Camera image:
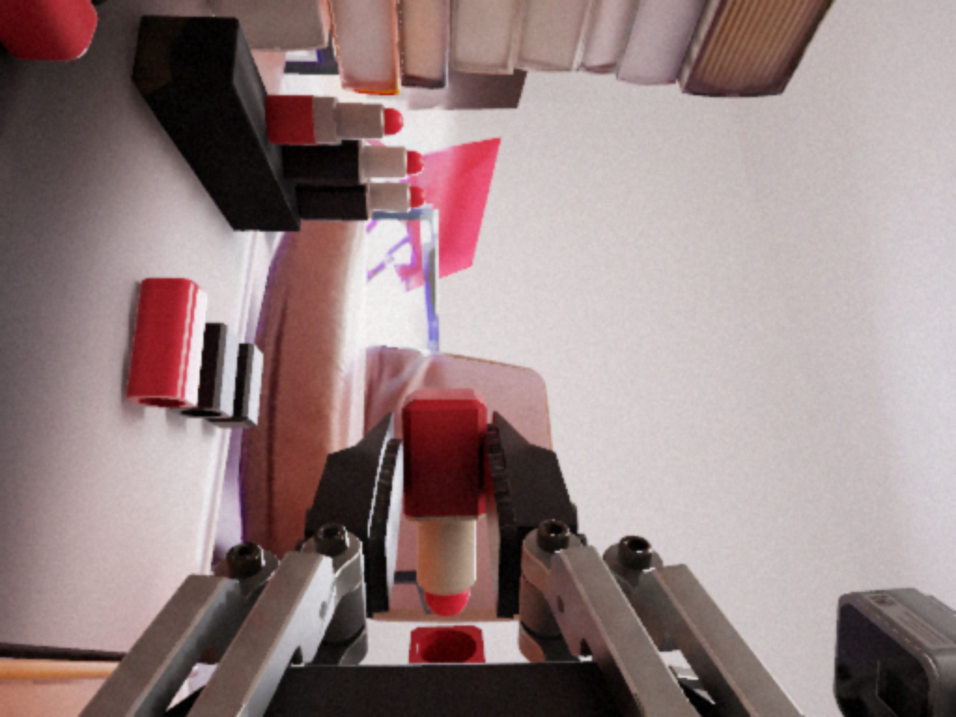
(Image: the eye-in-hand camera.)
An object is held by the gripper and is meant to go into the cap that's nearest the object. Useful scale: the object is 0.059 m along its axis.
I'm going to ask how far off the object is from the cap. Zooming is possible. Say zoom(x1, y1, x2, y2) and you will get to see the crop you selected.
zoom(300, 447, 570, 717)
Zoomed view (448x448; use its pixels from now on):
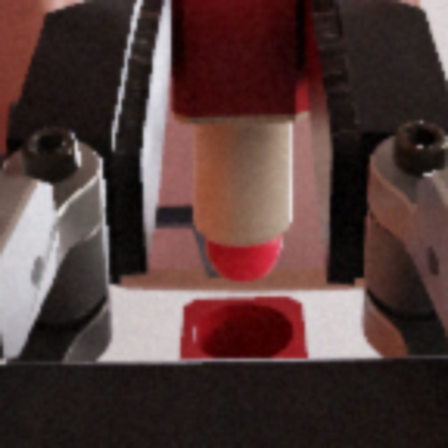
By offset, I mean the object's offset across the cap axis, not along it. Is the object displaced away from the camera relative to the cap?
No
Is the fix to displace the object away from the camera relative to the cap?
Yes
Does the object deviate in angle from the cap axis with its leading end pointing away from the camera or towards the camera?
towards
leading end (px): (243, 275)
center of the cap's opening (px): (243, 332)
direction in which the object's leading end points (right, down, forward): [0.00, 0.99, 0.13]
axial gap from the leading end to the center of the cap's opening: 12.7 mm
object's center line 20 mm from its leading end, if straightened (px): (243, 158)
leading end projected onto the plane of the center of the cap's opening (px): (244, 348)
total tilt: 1.7°
